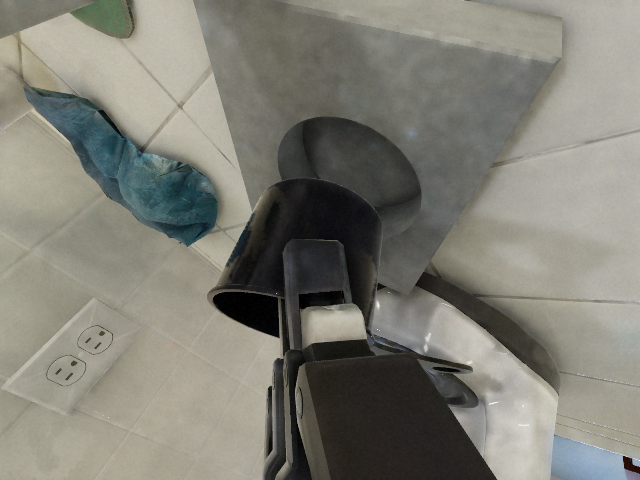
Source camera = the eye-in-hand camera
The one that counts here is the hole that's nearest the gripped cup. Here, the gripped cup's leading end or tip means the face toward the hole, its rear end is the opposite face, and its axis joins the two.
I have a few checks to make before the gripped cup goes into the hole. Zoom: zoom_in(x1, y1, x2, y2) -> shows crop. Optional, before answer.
zoom_in(210, 50, 490, 330)
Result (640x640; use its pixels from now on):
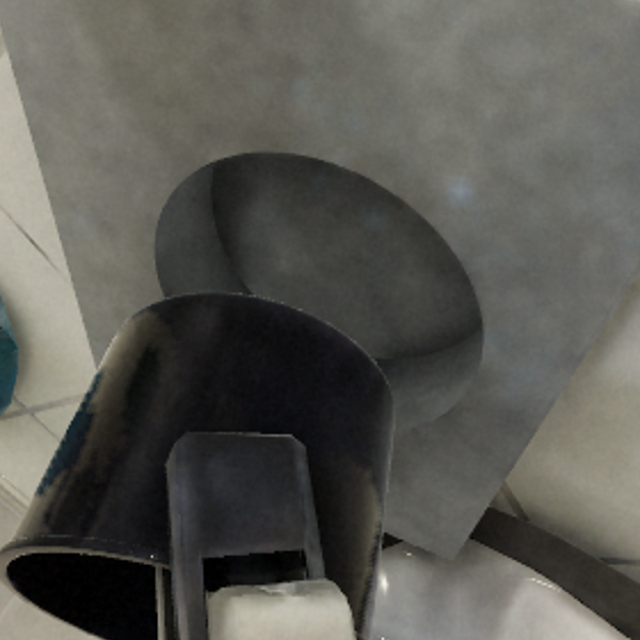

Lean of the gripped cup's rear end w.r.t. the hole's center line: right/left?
right

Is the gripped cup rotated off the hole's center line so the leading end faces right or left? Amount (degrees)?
12.6 degrees left

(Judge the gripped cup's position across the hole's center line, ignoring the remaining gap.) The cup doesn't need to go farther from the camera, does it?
No, it doesn't.

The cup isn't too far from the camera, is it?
Yes, it is.

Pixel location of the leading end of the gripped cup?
(252, 387)

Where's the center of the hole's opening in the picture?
(305, 317)

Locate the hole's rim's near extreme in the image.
(385, 188)

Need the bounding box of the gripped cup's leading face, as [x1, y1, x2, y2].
[120, 286, 392, 459]

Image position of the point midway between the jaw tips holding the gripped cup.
(226, 465)

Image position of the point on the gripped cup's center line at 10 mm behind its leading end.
(243, 420)

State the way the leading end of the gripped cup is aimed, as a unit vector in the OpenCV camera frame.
[0.24, -0.83, 0.50]

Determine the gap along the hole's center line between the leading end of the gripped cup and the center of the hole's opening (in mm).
8.8

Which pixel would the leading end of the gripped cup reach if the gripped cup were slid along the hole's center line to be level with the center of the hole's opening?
(267, 362)

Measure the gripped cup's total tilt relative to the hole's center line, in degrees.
12.6
